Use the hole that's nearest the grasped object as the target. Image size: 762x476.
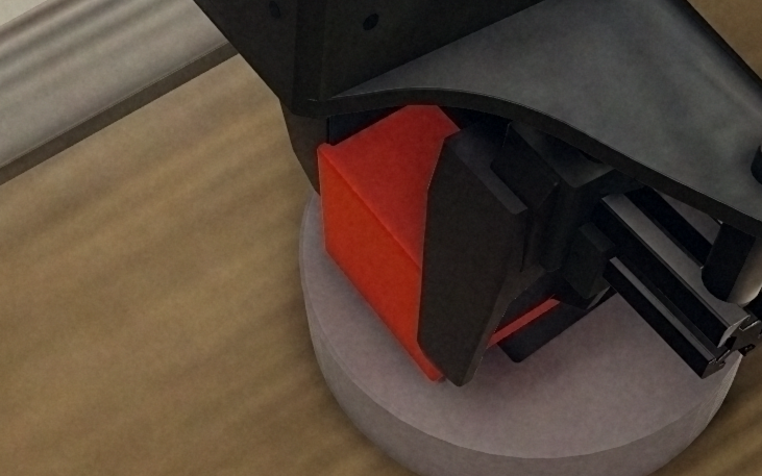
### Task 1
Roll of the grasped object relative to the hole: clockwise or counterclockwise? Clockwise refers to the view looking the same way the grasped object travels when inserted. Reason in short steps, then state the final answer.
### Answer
Across its leading end, its midline runs from [375, 315] to [523, 225]
Matched to the hole, that would run from [377, 317] to [521, 223]
So it's rolled about 2° clockwise
Answer: Clockwise
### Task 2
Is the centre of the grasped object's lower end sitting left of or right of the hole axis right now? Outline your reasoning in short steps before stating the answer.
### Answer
Leading end at [450, 269], hole at [526, 240]
Gap along the axis ≈ 0.7 mm
Pushed straight in, it lands at [450, 271]
Its miss has a component of 74.2 px left
Scale that way ≈ 6.38 px/mm
Offset = 74.2 / 6.38 = 11.6 mm
Answer: Left
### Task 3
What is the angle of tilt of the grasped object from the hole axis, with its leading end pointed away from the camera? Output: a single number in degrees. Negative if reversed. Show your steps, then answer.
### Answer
If it were straight, the grasped object would be seen about 30° from end-on
It's seen about 32° from end-on
Its top leans 32 - 30 = 2° away from the camera, so its leading end points towards the camera
Answer: -2
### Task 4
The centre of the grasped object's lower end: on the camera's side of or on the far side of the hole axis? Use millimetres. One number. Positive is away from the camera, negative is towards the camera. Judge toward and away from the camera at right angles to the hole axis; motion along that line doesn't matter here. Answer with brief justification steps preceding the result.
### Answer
Leading end at [450, 269], hole at [526, 240]
Gap along the axis ≈ 0.7 mm
Pushed straight in, it lands at [450, 271]
Its miss has a component of 34.8 px towards the camera
Scale that way ≈ 5.44 px/mm
Offset = 34.8 / 5.44 = 6.4 mm
Answer: -6.4
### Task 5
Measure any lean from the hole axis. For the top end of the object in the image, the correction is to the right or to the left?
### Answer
left
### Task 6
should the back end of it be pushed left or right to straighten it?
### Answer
left
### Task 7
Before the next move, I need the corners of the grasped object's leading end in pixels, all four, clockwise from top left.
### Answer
[323, 249], [467, 165], [582, 289], [432, 385]
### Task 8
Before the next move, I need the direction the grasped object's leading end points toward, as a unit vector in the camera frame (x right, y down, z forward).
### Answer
[0.07, 0.58, 0.81]
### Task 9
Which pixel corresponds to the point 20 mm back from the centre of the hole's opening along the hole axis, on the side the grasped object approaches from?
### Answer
[532, 171]
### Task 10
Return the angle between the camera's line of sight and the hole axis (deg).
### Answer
31
